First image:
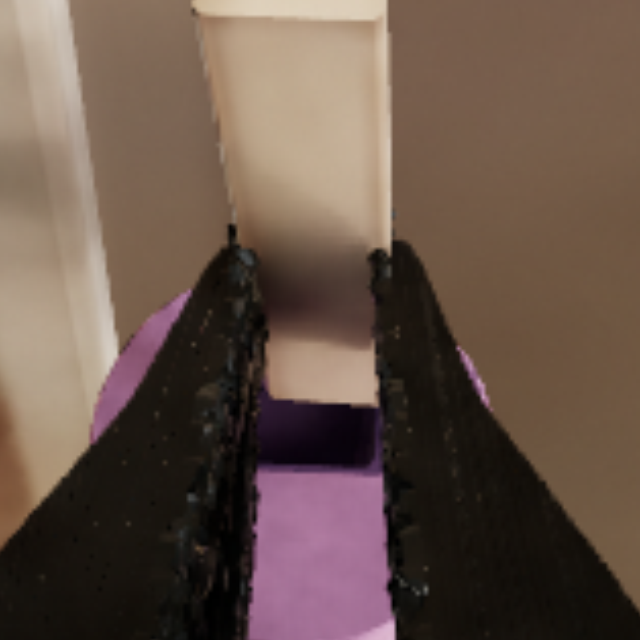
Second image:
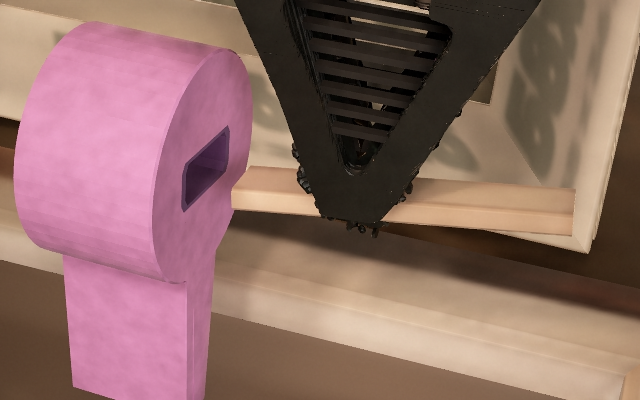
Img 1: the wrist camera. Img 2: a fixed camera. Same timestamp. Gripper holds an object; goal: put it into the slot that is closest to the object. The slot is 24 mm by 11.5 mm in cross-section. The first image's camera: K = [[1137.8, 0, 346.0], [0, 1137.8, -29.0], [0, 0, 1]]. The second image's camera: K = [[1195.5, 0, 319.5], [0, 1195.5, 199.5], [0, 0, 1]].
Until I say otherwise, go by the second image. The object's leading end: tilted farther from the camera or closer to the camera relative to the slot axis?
Closer
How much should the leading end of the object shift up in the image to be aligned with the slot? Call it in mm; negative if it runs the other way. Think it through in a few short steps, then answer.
Leading end at (242, 186), slot at (206, 167)
Gap along the axis ≈ 11.7 mm
Pushed straight in, it lands at (199, 176)
Its miss has a component of 10.1 px down in the image
Scale that way ≈ 3.97 px/mm
Offset = 10.1 / 3.97 = 2.5 mm
Answer: 2.5
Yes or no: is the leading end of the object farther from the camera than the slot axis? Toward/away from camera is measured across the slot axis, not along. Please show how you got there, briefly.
The second image: leading end at (242, 186), slot at (206, 167)
The first image: leading end at (331, 383), slot at (296, 428)
Let g be the gap along the axis, d the offset away from the second image's camera, and s the offset downward in the second image
s ≈ 2.5 mm
In the second image it looks 9.7 mm out along the axis: 0.93 g + 0.36 d = 9.7
In the first image it looks 4.2 mm across the axis (right is positive): -0.9 d + 0.43 s = 4.2
Solving: g = 11.8 mm, d = -3.5 mm
Answer: No
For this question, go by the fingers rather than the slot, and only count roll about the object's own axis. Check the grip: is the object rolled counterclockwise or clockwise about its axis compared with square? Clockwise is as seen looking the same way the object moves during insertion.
Clockwise
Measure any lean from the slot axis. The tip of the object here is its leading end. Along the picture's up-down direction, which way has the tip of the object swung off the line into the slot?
Downward
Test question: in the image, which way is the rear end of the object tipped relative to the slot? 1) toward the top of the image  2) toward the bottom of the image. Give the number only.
1
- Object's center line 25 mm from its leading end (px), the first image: (321, 295)
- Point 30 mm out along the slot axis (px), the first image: (309, 309)
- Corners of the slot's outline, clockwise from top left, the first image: (220, 389), (375, 397), (376, 468), (213, 461)
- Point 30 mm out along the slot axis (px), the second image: (317, 194)
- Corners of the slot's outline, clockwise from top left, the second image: (186, 166), (226, 129), (224, 169), (185, 208)
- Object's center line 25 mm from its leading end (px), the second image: (340, 194)
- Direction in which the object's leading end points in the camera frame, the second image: [-0.97, -0.08, 0.21]
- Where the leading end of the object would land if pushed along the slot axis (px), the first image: (324, 426)
